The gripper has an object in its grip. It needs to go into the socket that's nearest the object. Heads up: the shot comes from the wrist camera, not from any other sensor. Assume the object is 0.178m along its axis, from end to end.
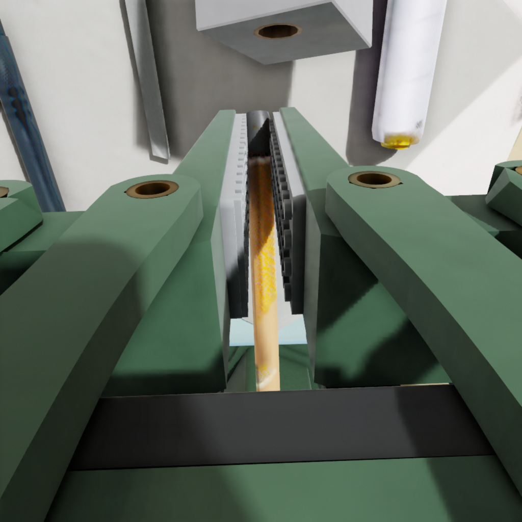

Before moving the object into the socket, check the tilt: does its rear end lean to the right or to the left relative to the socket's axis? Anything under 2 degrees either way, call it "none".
none

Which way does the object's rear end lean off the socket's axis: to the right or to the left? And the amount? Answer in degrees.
1 degree right

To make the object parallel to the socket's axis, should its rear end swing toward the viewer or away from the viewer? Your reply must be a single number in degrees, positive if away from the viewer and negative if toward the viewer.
1

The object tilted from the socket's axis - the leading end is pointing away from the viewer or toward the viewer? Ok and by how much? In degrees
1 degree away

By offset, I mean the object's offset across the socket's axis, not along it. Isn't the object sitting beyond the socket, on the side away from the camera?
Yes

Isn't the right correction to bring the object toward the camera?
Yes
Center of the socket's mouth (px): x=278, y=31
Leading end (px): x=257, y=112
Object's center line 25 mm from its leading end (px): x=260, y=197
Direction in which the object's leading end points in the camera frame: [-0.04, -0.98, -0.19]
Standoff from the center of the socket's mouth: 20.9 mm
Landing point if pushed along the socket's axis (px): x=255, y=35
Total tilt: 1 degree
